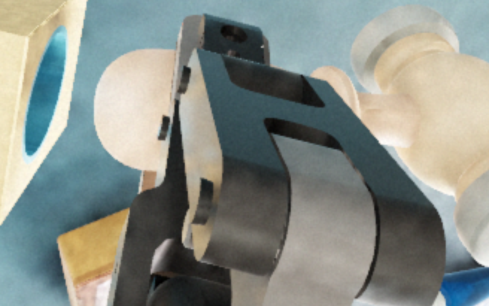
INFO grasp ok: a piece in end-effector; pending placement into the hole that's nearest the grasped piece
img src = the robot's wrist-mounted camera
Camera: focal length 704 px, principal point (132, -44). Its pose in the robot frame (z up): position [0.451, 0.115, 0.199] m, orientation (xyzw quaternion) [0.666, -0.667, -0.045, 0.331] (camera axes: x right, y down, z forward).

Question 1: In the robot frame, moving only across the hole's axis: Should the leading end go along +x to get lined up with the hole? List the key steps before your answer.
Move down in the image ≈ -0.1 mm, along [-0.73, 0.40, 0.55]
Move farther from the camera ≈ -2.4 mm, along [-0.68, -0.43, -0.60]
x: -0.1 × -0.73 + -2.4 × -0.68 = 1.7 mm
Answer: Yes
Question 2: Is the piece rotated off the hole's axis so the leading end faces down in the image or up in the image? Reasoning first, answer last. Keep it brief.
Leading end at (96, 105)
50 mm back along its center line: (282, 114)
If it were straight, that would be at (300, 155)
The difference has a component of 37.5 px up in the image
At about 4.1 px/mm, that's 37.5 / 4.1 = 9.1 mm
Its rear end leans asin(9.1 / 50) = 10° that way, so its leading end points down in the image
Answer: Down
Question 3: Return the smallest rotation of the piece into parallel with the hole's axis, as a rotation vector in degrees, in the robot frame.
[-22, 4, 5]
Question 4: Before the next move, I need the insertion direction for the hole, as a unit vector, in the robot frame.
[0.00, 0.81, -0.58]
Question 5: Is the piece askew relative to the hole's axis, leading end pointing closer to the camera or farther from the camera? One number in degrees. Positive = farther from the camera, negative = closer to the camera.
-21
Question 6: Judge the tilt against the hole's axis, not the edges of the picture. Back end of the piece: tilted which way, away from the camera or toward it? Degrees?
Away from the camera, 21°
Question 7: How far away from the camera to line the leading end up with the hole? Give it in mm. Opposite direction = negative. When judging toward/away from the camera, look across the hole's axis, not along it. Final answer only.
-2.4
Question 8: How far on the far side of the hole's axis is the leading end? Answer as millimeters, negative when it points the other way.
+2.4
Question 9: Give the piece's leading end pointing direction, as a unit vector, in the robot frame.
[0.10, 0.97, -0.23]
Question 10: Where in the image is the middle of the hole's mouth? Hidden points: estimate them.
(46, 93)
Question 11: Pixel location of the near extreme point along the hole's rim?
(32, 89)
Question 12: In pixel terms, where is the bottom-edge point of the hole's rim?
(30, 156)
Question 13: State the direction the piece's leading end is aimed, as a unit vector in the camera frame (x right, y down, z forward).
[-0.96, -0.10, -0.25]
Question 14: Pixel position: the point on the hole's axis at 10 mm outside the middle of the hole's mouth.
(85, 103)
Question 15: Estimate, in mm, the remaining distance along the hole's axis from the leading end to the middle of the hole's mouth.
12.3 mm
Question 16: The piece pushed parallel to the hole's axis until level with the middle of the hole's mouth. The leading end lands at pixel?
(48, 94)
